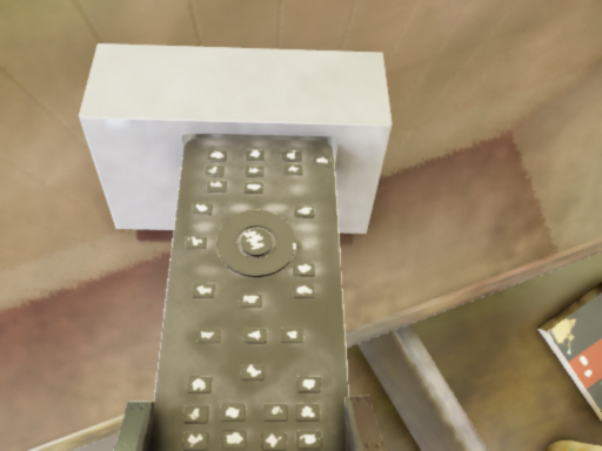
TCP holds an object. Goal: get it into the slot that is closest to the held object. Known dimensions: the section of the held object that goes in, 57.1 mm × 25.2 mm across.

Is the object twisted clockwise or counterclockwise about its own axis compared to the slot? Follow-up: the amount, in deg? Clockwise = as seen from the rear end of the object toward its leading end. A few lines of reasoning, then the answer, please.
Across its leading end, its midline runs from [192, 155] to [325, 159]
Matched to the slot, that would run from [192, 156] to [325, 158]
So it's rolled about 1° clockwise
=> 1° clockwise

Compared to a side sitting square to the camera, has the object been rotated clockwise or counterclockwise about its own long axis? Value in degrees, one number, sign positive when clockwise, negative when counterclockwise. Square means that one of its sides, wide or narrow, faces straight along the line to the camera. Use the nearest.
-1

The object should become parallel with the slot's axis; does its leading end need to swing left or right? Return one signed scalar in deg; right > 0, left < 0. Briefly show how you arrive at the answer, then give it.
Leading end at [259, 157]
50 mm back along its center line: [256, 265]
If it were straight, that would be at [255, 265]
The difference has a component of 1.0 px right
At about 2.85 px/mm, that's 1.0 / 2.85 = 0.4 mm
Its rear end leans asin(0.4 / 50) = 0° that way
=> 0

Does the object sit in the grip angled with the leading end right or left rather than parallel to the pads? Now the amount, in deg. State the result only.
2° right

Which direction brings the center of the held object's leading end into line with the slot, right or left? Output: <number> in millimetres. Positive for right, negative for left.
+0.6

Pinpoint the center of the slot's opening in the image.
[260, 159]

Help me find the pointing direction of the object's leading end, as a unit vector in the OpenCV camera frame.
[-0.02, -0.82, 0.57]

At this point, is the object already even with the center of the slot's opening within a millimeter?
yes

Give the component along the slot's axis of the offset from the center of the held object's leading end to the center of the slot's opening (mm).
0.8

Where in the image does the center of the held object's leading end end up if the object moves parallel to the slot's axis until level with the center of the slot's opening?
[259, 155]
